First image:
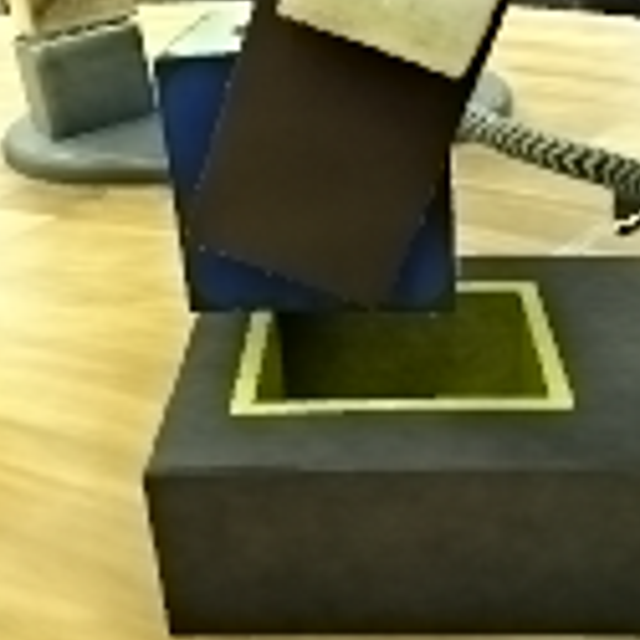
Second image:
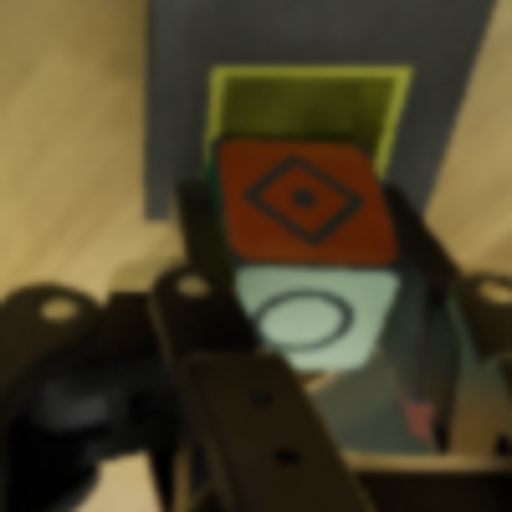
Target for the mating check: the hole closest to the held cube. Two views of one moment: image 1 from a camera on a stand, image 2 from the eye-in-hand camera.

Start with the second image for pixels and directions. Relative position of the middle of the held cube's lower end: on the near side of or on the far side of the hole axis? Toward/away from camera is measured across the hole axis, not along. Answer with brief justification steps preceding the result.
The second image: leading end at (276,193), hole at (299,138)
The first image: leading end at (333,264), hole at (398,339)
Let g be the gap along the axis, d the offset away from the second image's camera, and s the offset to the right in the second image
s ≈ -6.4 mm
In the second image it looks 9.7 mm out along the axis: 0.71 g + 0.7 d + 0.02 s = 9.7
In the first image it looks 9.3 mm out along the axis: 0.92 g - 0.1 d - 0.39 s = 9.3
Solving: g = 8.0 mm, d = 5.9 mm
So: Far side
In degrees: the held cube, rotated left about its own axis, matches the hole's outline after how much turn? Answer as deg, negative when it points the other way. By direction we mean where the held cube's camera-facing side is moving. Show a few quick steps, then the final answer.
Across its leading end, its midline runs from (201,190) to (350,196)
Matched to the hole, that would run from (201,194) to (351,193)
So it's rolled about 4° right
So: 4
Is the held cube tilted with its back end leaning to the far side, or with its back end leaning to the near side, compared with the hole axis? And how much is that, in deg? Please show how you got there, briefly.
Leading end at (276,193)
20 mm back along its center line: (292,277)
If it were straight, that would be at (290,279)
The difference has a component of 1.1 px to the near side
At about 3.45 px/mm, that's 1.1 / 3.45 = 0.3 mm
Its back end leans asin(0.3 / 20) = 1° that way, so its leading end points to the far side
So: 1° to the near side
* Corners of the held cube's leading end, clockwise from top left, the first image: (232,227), (456,226), (455,314), (188,313)
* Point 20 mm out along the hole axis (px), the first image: (387,177)
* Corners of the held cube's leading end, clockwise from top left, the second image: (211,135), (368,142), (333,245), (192,240)
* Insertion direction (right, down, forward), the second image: [0.00, -0.64, 0.77]
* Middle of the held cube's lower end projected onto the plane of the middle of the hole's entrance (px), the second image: (271,163)
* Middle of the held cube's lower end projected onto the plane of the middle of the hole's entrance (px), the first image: (338,325)
